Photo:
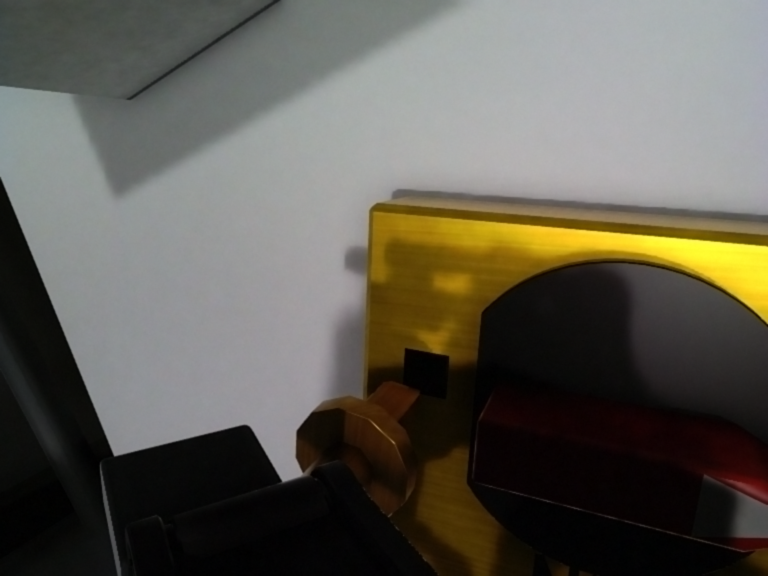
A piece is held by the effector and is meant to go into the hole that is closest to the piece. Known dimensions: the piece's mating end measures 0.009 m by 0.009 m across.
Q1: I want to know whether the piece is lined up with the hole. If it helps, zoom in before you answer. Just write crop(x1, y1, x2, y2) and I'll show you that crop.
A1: crop(300, 290, 480, 470)
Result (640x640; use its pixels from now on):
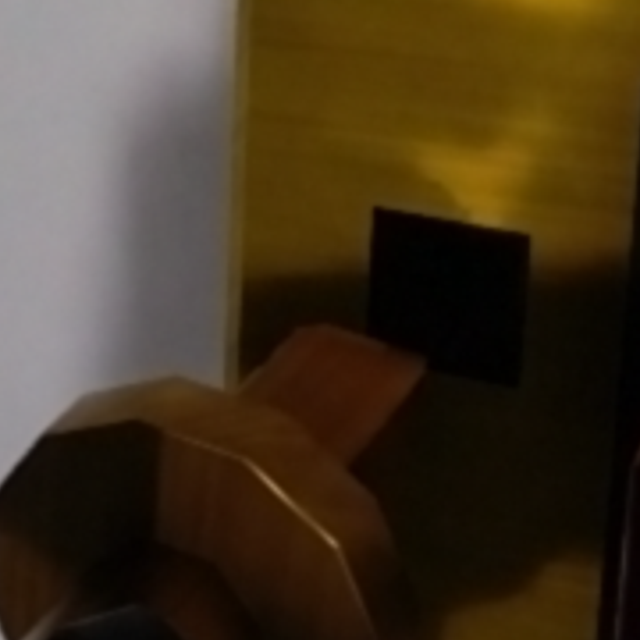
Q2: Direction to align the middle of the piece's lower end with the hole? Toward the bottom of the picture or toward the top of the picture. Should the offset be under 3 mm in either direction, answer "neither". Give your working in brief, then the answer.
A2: Leading end at (370, 384), hole at (446, 297)
Gap along the axis ≈ 15.4 mm
Pushed straight in, it lands at (443, 300)
Its miss has a component of 3.4 px toward the bottom of the picture
Scale that way ≈ 13.03 px/mm
Offset = 3.4 / 13.03 = 0.3 mm
=> neither
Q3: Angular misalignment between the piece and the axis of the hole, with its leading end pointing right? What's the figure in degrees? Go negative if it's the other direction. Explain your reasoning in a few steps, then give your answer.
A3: Leading end at (370, 384)
20 mm back along its center line: (232, 553)
If it were straight, that would be at (247, 526)
The difference has a component of 16.8 px left
At about 16.68 px/mm, that's 16.8 / 16.68 = 1.0 mm
Its tail end leans asin(1.0 / 20) = 3° that way, so its leading end points right
=> 3
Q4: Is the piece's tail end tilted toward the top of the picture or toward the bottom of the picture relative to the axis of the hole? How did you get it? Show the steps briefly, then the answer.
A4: Leading end at (370, 384)
20 mm back along its center line: (232, 553)
If it were straight, that would be at (247, 526)
The difference has a component of 32.3 px toward the bottom of the picture
At about 16.19 px/mm, that's 32.3 / 16.19 = 2.0 mm
Its tail end leans asin(2.0 / 20) = 6° that way, so its leading end points toward the top of the picture
=> Down
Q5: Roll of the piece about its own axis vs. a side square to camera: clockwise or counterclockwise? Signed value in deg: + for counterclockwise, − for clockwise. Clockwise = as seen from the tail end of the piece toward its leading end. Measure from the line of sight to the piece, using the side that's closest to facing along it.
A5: 27
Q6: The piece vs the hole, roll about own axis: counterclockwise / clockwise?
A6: Clockwise
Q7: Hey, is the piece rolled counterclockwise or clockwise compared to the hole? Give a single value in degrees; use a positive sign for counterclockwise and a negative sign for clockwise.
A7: -6
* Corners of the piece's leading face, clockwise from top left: (320, 313), (434, 350), (420, 455), (308, 417)
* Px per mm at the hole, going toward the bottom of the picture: 13.0
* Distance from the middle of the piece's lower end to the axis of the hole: 0.3 mm
